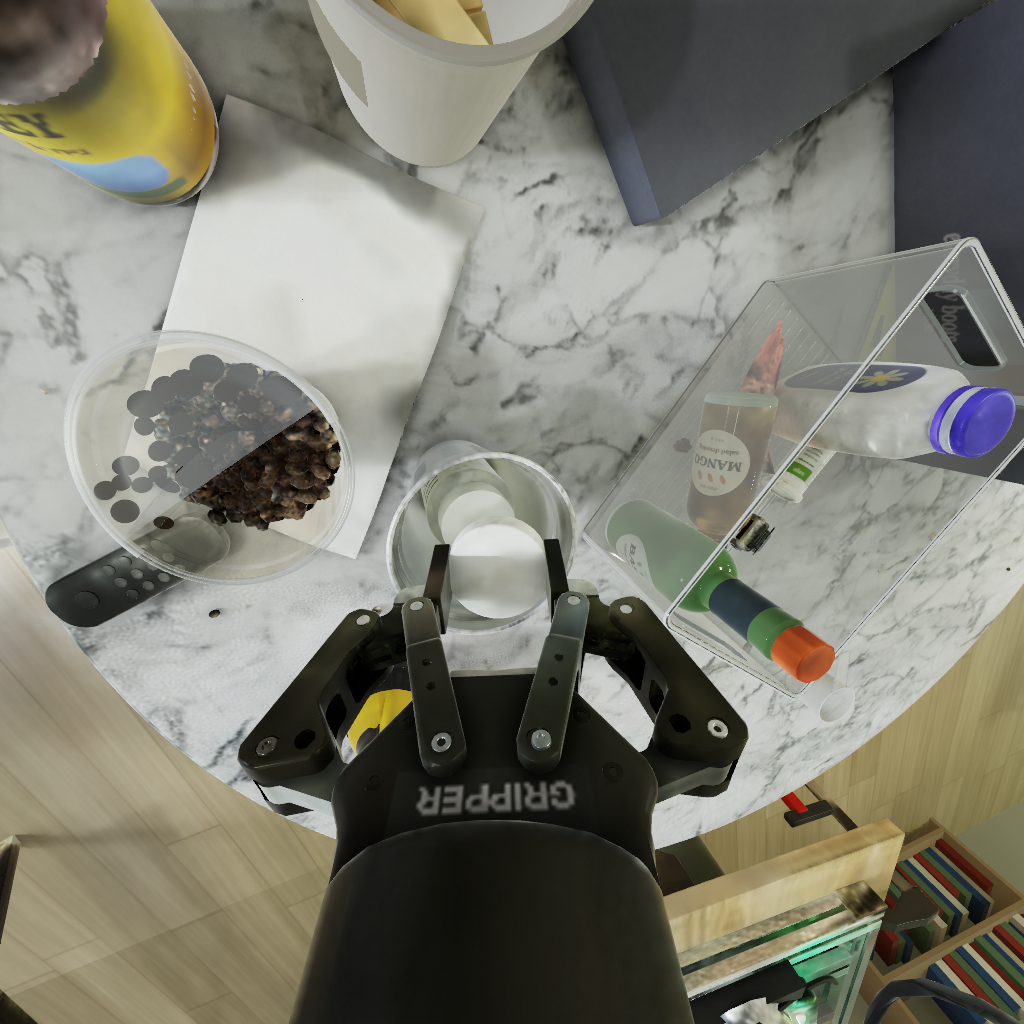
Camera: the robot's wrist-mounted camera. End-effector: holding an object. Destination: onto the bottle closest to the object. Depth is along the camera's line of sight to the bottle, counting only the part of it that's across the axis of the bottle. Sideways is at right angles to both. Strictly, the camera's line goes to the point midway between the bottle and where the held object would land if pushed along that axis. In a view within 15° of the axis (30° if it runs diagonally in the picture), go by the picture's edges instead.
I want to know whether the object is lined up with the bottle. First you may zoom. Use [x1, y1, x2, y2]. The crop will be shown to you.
[410, 460, 580, 630]
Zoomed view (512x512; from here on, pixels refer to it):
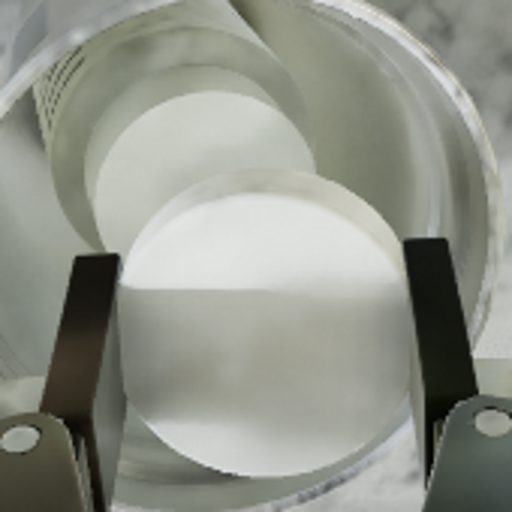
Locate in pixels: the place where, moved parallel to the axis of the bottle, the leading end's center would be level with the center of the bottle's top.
(226, 226)
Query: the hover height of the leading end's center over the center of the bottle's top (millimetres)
33.5
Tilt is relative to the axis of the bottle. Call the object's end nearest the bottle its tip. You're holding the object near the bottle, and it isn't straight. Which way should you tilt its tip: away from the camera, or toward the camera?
toward
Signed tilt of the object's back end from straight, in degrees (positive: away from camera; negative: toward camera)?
-9.1°
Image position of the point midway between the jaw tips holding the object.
(267, 289)
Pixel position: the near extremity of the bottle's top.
(159, 103)
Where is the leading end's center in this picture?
(267, 307)
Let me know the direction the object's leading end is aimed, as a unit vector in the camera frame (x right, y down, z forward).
[0.01, -0.29, 0.96]
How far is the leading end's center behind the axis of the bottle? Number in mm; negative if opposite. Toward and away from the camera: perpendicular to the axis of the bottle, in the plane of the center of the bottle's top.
+6.5
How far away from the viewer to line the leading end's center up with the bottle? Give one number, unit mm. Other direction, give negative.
-6.5
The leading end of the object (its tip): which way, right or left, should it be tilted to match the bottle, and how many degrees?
Left, 12.4°
